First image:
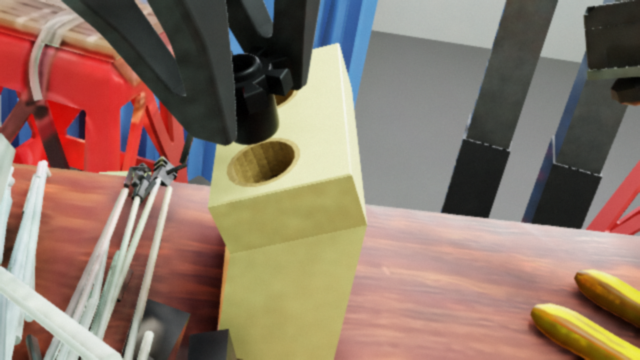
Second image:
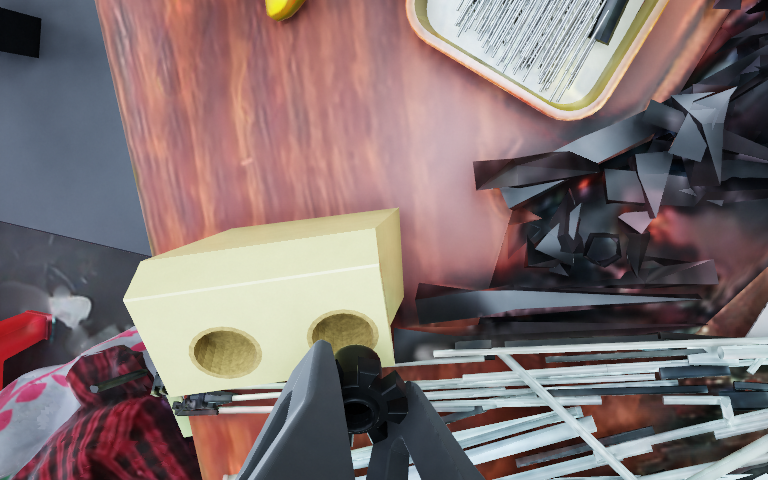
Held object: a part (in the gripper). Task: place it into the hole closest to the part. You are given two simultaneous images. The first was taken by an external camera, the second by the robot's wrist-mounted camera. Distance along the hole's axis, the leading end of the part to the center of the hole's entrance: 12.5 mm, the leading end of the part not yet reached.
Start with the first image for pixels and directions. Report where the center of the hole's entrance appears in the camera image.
[263, 161]
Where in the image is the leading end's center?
[254, 131]
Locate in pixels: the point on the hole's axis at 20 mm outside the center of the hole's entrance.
[239, 102]
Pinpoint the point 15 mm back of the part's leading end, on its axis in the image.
[240, 81]
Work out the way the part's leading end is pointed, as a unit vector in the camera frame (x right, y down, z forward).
[0.18, 0.78, 0.60]
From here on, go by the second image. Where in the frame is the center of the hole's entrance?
[342, 336]
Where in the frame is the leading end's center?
[355, 361]
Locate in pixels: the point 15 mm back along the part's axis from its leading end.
[355, 402]
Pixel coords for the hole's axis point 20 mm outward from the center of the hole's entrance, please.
[344, 389]
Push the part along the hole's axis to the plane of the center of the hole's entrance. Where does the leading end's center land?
[354, 330]
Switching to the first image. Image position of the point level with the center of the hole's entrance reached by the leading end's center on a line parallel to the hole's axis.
[269, 168]
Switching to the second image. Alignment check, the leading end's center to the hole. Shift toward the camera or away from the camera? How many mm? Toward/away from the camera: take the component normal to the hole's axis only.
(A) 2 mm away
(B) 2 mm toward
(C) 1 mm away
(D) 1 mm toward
A
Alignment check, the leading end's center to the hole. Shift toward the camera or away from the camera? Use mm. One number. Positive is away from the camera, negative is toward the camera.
2
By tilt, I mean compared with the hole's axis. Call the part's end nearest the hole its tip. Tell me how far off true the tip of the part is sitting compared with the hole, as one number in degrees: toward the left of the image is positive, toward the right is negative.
-2°
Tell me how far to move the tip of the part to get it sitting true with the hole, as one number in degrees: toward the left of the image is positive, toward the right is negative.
2°
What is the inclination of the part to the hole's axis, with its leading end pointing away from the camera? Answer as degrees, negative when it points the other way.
4
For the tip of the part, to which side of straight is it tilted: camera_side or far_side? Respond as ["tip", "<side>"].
["tip", "far_side"]
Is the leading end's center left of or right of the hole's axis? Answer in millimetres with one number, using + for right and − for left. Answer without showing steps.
3
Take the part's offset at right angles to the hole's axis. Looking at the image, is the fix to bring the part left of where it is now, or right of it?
The fix is to bring it left.
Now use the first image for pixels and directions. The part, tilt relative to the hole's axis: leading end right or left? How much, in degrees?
Left, 5°
